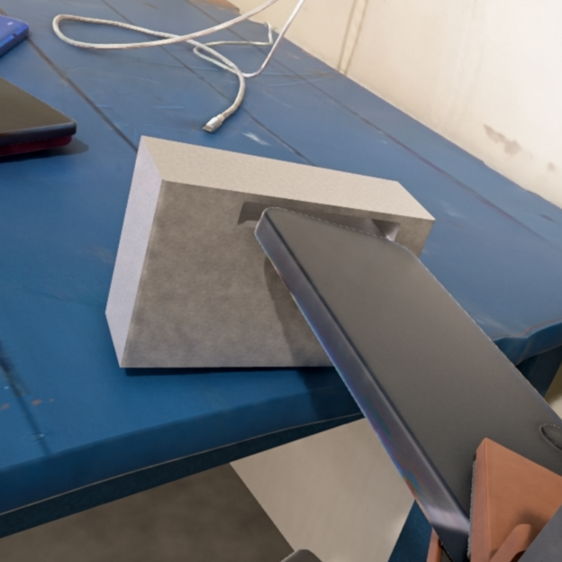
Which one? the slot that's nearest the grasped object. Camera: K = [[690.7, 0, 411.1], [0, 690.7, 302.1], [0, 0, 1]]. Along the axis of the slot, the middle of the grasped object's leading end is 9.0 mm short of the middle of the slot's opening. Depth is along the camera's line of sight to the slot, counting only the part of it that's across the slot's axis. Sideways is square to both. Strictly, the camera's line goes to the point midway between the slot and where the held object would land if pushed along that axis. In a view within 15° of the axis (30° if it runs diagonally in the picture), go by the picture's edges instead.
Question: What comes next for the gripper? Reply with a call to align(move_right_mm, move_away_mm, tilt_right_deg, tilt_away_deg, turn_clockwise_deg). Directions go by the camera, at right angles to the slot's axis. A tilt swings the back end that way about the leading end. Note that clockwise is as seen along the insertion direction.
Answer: align(0.0, 0.4, 0, 0, -8)
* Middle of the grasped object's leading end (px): x=331, y=234
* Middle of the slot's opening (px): x=324, y=224
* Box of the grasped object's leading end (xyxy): [259, 204, 395, 259]
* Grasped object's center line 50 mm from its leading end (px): x=383, y=301
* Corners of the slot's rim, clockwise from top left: x=243, y=200, x=401, y=222, x=392, y=243, x=236, y=225
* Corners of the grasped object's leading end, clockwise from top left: x=270, y=204, x=395, y=240, x=384, y=259, x=259, y=226
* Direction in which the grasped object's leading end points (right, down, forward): [-0.46, -0.56, 0.69]
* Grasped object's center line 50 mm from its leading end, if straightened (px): x=383, y=301
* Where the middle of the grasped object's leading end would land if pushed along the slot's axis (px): x=323, y=223
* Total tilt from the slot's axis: 0°
